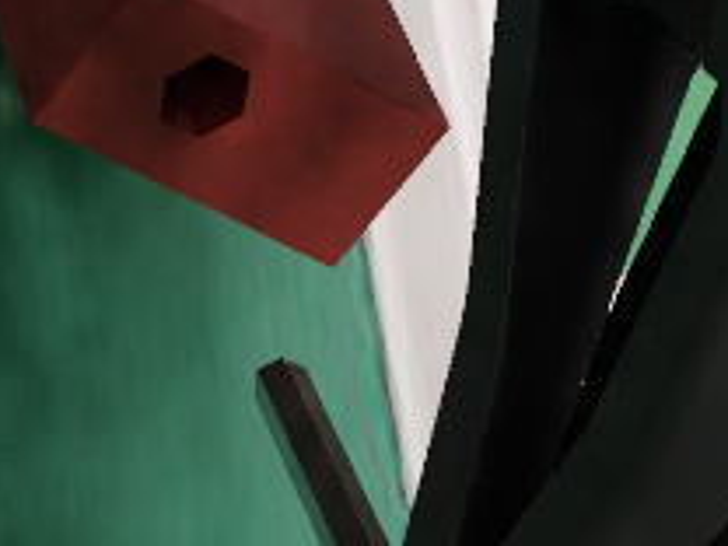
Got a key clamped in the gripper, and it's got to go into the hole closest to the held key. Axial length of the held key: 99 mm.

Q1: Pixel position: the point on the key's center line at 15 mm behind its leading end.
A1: [318, 465]
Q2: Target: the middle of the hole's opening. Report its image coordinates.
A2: [204, 96]
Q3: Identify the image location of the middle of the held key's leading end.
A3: [279, 382]
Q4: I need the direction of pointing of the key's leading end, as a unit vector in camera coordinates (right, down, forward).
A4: [-0.18, -0.38, 0.91]
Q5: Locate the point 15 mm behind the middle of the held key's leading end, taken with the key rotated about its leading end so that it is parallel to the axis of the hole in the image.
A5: [320, 487]
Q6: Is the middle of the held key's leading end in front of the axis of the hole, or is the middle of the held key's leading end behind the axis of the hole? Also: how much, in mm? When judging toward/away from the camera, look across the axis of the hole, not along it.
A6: behind, 9.0 mm
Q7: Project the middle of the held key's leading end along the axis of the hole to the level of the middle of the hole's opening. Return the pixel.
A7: [200, 177]
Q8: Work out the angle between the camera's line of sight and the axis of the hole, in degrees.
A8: 37 deg
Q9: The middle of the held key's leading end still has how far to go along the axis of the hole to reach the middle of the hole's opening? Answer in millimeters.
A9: 32.5 mm
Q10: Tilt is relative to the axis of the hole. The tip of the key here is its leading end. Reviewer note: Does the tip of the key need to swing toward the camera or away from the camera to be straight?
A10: The tip needs to swing 9° toward the camera.
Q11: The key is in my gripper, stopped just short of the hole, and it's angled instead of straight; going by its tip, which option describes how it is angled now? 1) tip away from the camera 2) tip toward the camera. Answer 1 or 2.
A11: 1
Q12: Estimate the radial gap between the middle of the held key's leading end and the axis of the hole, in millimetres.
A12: 9.6 mm
